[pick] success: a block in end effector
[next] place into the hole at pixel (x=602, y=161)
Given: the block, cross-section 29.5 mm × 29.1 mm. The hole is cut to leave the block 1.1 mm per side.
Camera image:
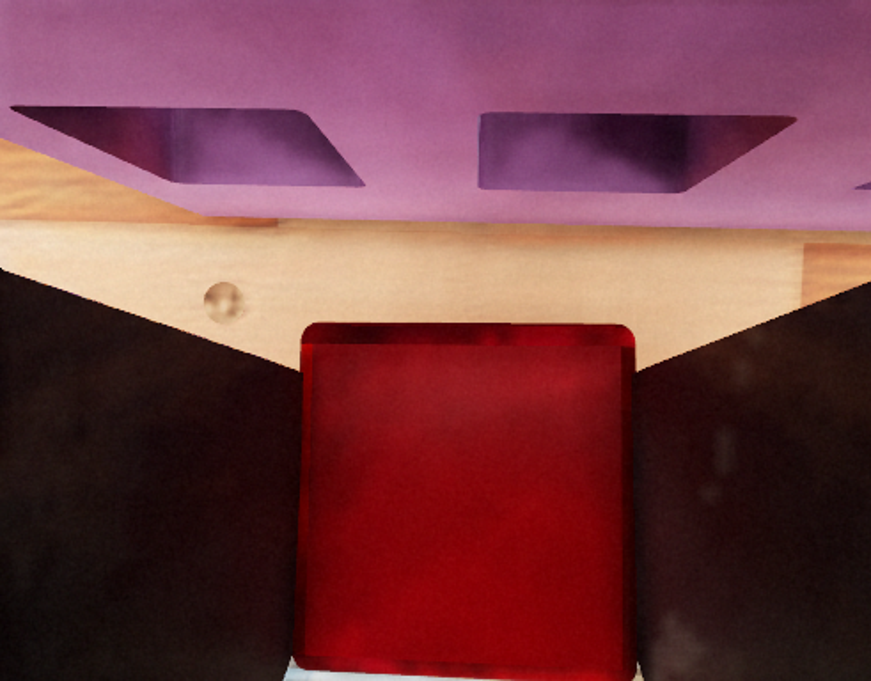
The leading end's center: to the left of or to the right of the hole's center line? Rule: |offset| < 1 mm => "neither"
Left
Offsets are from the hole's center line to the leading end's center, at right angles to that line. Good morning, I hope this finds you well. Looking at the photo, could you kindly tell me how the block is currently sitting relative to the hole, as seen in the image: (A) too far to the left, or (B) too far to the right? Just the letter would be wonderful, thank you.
A
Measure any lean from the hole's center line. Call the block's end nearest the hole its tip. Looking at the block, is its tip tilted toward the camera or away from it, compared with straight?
away
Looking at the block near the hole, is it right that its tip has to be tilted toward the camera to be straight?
Yes
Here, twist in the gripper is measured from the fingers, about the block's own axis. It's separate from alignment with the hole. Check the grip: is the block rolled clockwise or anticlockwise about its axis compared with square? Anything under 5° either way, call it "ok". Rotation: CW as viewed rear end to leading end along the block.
ok
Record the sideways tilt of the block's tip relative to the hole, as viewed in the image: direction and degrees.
Left, 2°
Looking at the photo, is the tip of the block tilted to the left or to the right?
To the left.
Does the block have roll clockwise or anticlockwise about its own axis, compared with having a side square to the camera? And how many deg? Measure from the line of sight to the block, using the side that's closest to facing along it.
Anticlockwise, 2°
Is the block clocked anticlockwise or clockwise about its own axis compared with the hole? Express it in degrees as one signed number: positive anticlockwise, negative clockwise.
1
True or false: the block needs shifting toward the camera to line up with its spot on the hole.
False
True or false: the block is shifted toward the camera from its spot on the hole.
True
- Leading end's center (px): [470, 333]
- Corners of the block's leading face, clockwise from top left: [295, 319], [640, 321], [580, 341], [369, 339]
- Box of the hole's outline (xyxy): [477, 111, 805, 193]
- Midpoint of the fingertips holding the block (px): [458, 422]
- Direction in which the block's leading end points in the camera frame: [0.01, -1.00, 0.06]
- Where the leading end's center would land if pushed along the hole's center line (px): [476, 133]
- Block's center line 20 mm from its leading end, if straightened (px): [464, 510]
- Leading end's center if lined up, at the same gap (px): [595, 335]
